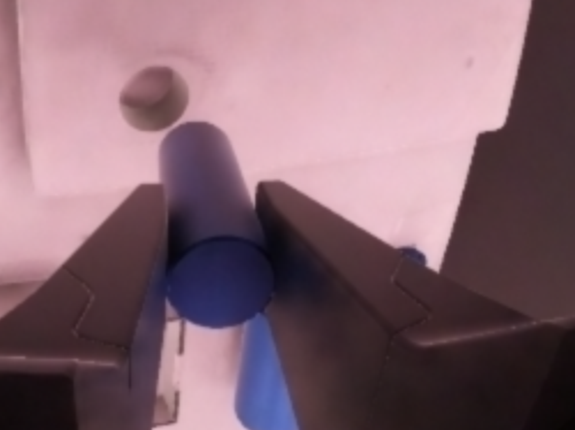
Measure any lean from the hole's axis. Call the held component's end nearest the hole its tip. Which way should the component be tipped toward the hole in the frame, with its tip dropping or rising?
rising
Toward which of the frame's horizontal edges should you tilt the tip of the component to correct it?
Toward the top edge
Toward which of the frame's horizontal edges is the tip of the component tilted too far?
Toward the bottom edge
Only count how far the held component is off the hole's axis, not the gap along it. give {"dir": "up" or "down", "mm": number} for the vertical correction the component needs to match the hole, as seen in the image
{"dir": "up", "mm": 2.3}
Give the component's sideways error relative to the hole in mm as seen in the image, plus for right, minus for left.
+2.3 mm
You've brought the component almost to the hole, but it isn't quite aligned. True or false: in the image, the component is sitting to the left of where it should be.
False
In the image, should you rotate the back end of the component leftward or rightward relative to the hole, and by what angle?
Rightward, 14°
